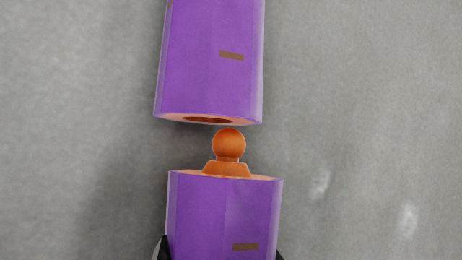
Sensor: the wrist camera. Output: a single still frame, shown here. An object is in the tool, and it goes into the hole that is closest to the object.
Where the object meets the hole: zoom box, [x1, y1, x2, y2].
[160, 110, 310, 260]
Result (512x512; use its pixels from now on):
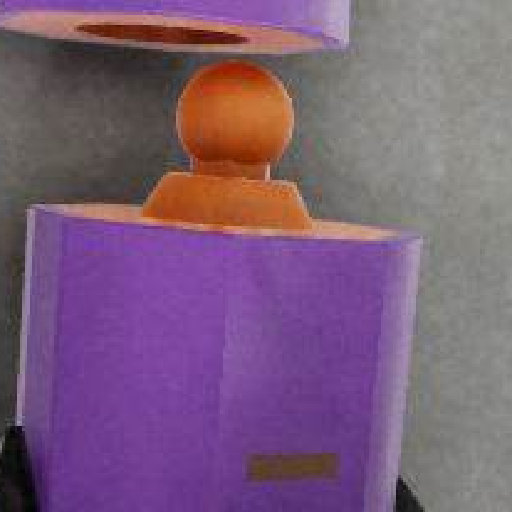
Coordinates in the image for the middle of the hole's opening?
(162, 33)
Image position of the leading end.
(239, 61)
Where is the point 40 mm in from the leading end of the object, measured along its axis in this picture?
(204, 494)
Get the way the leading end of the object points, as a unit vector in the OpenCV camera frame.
[0.08, -0.99, 0.08]
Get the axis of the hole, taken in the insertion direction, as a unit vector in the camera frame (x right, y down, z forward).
[0.07, -1.00, 0.06]
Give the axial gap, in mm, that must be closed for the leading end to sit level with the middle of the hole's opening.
2 mm
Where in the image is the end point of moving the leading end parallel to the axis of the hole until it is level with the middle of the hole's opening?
(241, 35)
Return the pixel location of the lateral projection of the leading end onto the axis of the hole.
(160, 58)
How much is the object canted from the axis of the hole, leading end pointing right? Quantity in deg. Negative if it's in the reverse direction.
+1
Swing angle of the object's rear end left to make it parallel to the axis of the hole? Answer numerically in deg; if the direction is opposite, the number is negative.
-1
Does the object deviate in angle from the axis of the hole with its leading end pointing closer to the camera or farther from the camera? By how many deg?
Farther, 1°
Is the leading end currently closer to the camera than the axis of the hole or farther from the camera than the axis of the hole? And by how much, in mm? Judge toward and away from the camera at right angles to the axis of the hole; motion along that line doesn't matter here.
Hard to tell from this view: somewhere between 10 mm closer and 1 mm farther. I'd look again from closer, or from another side.
